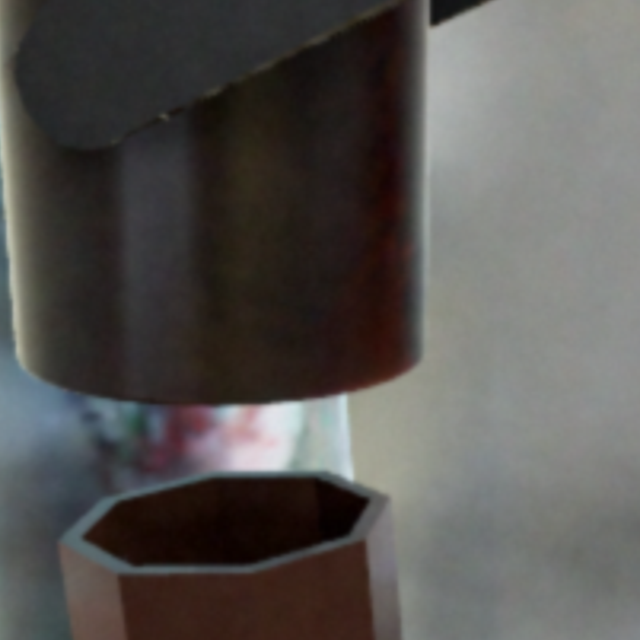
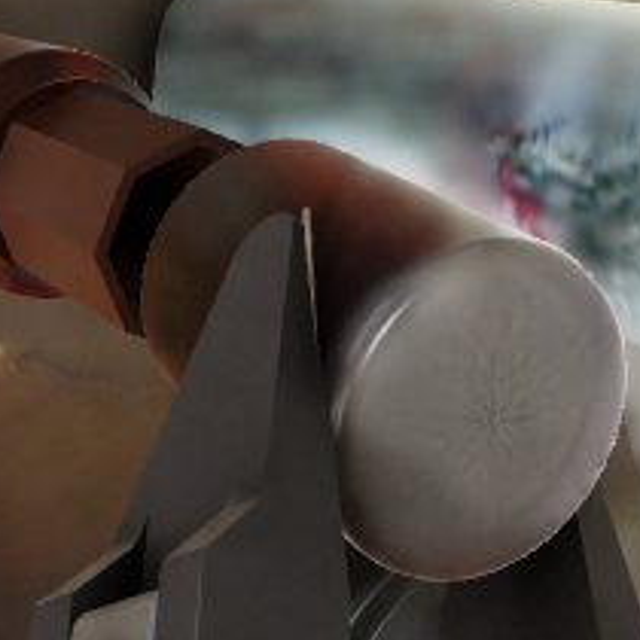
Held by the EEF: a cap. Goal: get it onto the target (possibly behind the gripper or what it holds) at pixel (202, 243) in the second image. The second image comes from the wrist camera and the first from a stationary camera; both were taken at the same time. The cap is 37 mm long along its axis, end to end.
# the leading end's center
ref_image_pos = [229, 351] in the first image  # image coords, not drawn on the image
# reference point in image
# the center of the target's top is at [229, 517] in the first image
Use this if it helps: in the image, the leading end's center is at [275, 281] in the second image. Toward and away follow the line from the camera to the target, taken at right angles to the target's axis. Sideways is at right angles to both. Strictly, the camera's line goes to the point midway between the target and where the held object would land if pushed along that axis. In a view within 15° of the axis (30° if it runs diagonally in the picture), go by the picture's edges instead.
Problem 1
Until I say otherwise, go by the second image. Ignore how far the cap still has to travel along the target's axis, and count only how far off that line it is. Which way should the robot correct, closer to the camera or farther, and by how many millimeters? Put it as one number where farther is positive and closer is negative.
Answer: -2.5 mm
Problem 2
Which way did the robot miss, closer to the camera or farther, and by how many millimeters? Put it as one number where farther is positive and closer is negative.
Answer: +2.5 mm
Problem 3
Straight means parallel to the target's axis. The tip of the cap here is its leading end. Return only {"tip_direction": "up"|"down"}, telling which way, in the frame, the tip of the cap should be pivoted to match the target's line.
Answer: {"tip_direction": "down"}
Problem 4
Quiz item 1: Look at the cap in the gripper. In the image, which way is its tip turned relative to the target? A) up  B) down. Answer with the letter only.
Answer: A
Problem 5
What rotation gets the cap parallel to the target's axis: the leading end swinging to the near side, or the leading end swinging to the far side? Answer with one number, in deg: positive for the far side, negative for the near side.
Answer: 0
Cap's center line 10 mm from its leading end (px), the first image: [223, 218]
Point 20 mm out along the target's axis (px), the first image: [199, 256]
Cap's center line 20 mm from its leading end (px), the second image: [378, 346]
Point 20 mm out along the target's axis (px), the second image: [296, 287]
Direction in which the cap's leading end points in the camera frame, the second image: [-0.47, -0.26, 0.84]
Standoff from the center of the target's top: 12.3 mm
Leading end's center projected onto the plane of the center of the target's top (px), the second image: [219, 255]
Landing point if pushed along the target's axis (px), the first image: [246, 506]
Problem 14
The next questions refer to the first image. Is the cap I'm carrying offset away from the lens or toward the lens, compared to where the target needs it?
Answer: It's offset away from the lens.
